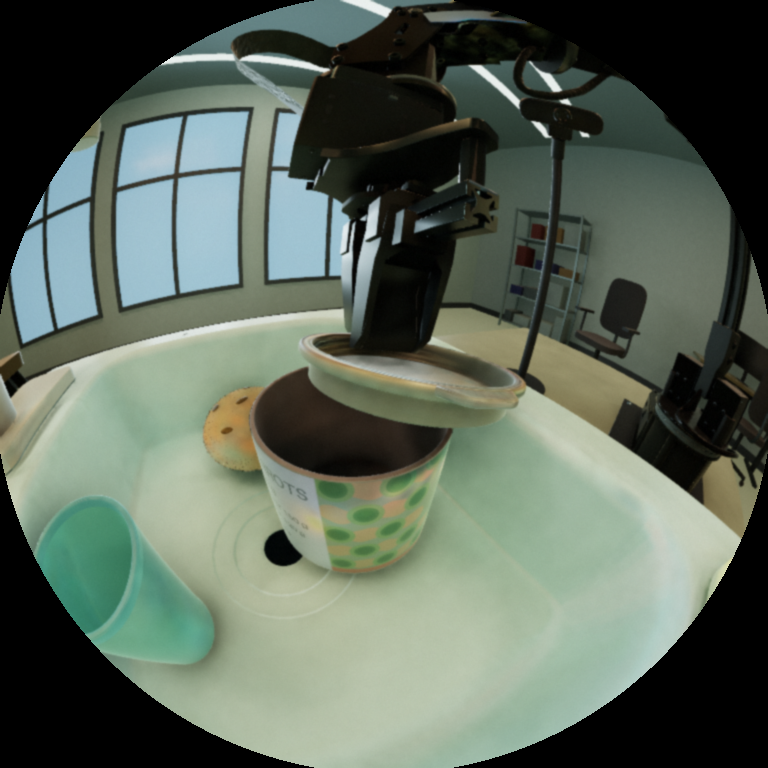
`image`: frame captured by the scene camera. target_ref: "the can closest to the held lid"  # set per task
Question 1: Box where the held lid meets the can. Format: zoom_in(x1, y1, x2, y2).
zoom_in(250, 150, 710, 610)
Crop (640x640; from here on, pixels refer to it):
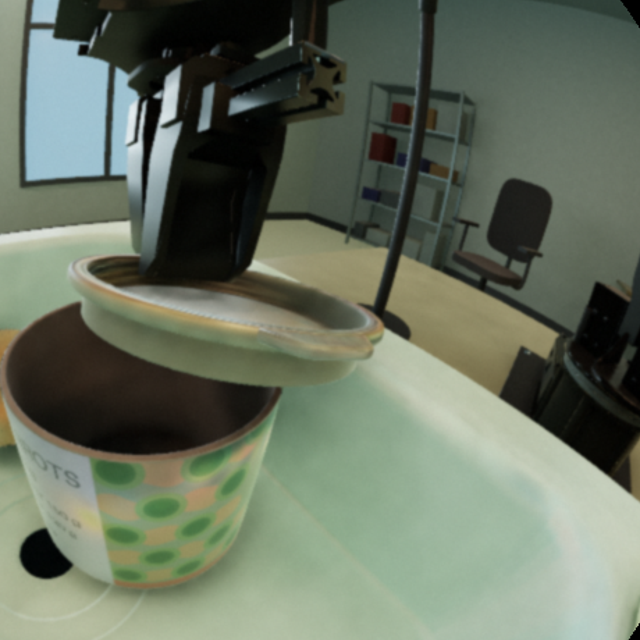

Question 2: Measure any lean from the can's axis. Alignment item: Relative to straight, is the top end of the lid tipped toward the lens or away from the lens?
The top end is tipped 12° away from the lens.

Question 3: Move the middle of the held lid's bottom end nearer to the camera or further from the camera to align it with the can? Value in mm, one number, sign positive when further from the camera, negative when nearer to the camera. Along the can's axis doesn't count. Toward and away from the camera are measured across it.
-0.8

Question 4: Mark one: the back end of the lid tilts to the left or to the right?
right
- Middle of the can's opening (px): (141, 351)
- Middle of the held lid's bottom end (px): (221, 324)
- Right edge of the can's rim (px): (274, 361)
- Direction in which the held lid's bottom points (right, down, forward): [-0.16, 0.95, 0.28]
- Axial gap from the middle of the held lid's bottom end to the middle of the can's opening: 7.7 mm
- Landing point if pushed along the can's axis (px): (217, 355)
